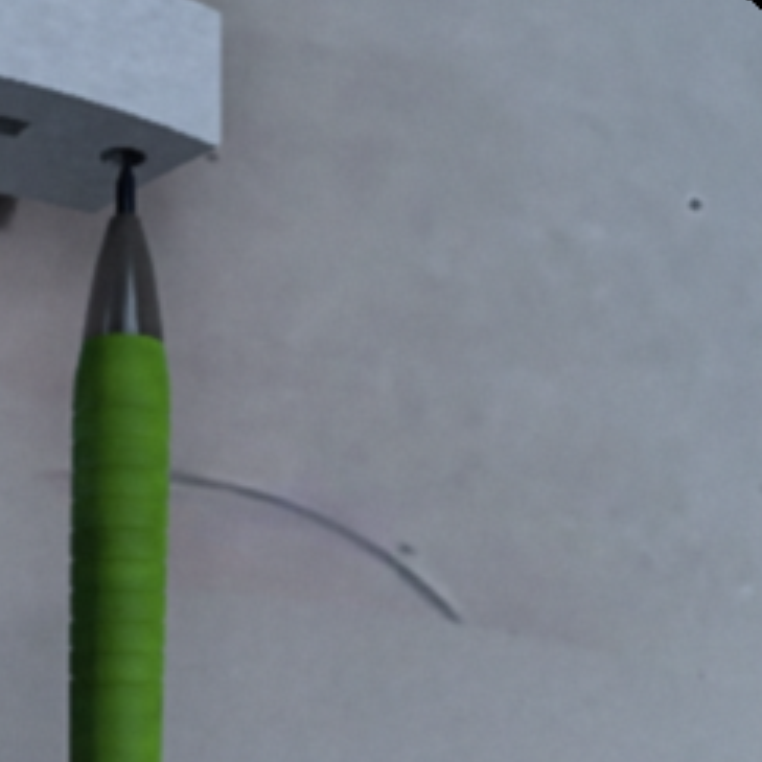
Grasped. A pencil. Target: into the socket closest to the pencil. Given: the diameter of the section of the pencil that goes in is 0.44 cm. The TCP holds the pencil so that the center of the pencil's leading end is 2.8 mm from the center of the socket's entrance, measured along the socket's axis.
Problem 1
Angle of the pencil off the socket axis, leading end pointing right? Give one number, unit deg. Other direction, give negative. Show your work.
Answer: Leading end at (126, 160)
50 mm back along its center line: (115, 603)
If it were straight, that would be at (112, 602)
The difference has a component of 3.3 px right
At about 10.0 px/mm, that's 3.3 / 10.0 = 0.3 mm
Its tail end leans asin(0.3 / 50) = 0° that way
=> 0
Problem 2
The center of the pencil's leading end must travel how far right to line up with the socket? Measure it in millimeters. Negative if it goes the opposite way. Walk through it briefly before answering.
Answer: Leading end at (126, 160), socket at (123, 157)
Gap along the axis ≈ 2.8 mm
Pushed straight in, it lands at (127, 140)
Its miss has a component of 3.7 px right
Scale that way ≈ 9.58 px/mm
Offset = 3.7 / 9.58 = 0.4 mm
=> -0.4
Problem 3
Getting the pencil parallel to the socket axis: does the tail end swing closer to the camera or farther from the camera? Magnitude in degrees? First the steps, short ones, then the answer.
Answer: If it were straight, the pencil would be seen about 60° from end-on
It's seen about 58° from end-on
Its tail end leans 60 - 58 = 2° closer to the camera, so its leading end points farther from the camera
=> farther, 2°
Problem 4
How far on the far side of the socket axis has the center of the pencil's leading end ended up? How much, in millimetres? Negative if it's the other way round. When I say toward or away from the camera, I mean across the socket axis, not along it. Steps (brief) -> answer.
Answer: Leading end at (126, 160), socket at (123, 157)
Gap along the axis ≈ 2.8 mm
Pushed straight in, it lands at (127, 140)
Its miss has a component of 16.7 px closer to the camera
Scale that way ≈ 4.19 px/mm
Offset = 16.7 / 4.19 = 4.0 mm
=> -4.0
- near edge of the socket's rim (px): (123, 146)
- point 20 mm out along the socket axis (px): (117, 308)
